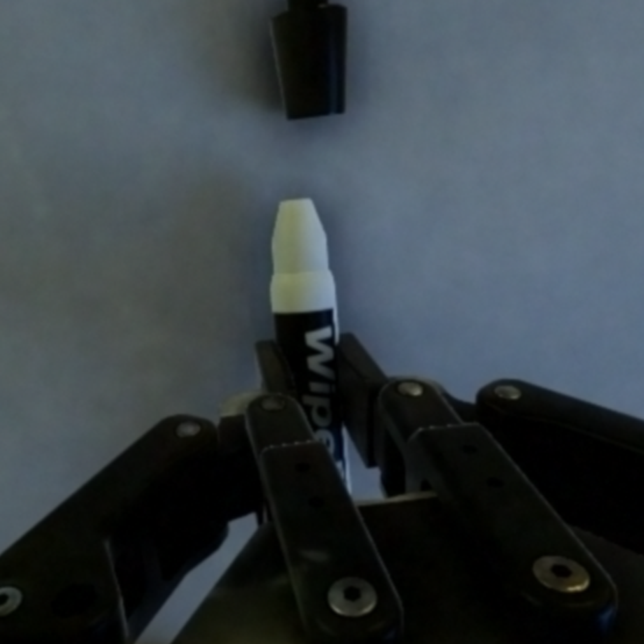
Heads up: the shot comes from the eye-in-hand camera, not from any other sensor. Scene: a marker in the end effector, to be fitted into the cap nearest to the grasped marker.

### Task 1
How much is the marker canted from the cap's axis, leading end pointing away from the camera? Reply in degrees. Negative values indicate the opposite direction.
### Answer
12
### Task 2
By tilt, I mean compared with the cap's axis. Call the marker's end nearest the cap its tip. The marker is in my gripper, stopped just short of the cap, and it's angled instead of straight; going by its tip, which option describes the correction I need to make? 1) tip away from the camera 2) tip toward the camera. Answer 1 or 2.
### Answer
2
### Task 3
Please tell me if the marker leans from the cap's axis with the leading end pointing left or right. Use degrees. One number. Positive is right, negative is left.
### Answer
0
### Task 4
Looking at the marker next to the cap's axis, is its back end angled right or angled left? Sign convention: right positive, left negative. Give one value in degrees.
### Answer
0
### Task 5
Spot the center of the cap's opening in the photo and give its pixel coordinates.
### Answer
(315, 115)
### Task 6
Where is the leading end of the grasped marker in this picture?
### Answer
(295, 200)
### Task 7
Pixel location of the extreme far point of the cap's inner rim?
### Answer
(315, 115)
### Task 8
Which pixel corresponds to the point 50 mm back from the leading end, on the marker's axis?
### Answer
(309, 386)
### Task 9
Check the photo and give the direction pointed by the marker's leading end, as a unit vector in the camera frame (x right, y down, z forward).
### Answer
[-0.09, -0.99, -0.14]
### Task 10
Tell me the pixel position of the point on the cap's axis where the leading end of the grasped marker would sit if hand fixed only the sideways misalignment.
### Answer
(321, 196)
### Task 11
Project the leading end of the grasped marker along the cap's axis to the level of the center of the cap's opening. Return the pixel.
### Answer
(288, 119)
